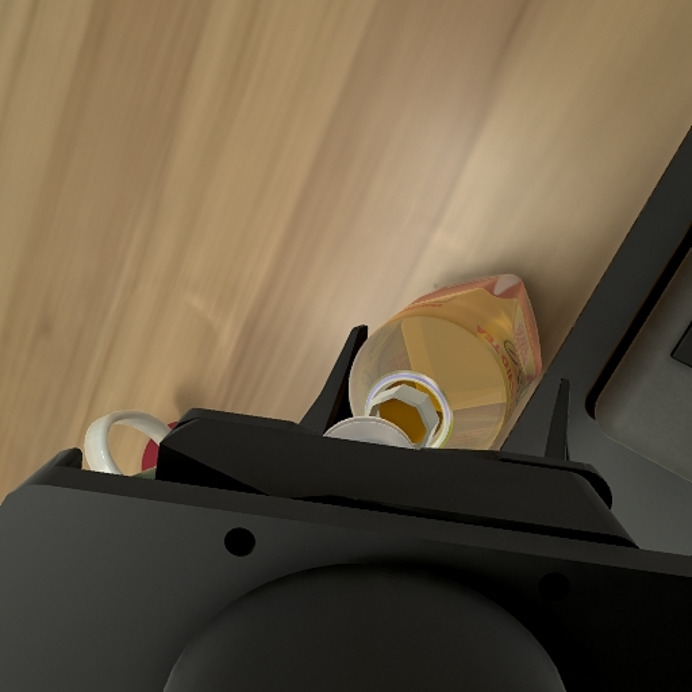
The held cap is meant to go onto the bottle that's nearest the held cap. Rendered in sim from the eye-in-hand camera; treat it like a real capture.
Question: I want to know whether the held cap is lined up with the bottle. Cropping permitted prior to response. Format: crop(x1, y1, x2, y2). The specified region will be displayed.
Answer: crop(250, 360, 450, 560)
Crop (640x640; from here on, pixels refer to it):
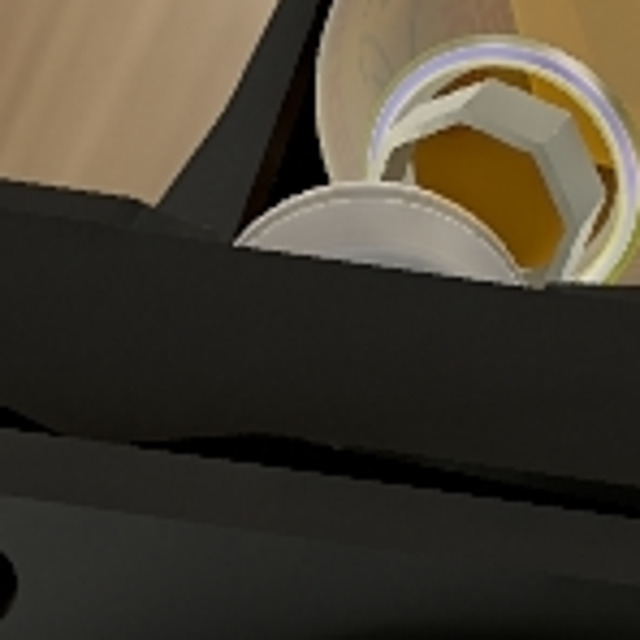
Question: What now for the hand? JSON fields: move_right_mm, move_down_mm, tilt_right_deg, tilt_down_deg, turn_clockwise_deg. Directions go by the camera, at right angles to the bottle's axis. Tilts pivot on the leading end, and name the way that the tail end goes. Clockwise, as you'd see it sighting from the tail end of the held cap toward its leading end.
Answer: {"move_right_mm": -0.2, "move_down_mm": -0.7, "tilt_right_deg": -18, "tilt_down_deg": 0, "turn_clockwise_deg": 0}
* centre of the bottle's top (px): (464, 221)
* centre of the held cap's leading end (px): (368, 341)
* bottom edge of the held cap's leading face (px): (367, 497)
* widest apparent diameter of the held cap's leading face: 337 px
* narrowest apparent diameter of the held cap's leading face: 315 px
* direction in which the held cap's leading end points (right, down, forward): [0.03, -0.21, 0.98]
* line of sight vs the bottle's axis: 24°
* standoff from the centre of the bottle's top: 32 mm
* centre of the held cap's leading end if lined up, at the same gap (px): (365, 332)
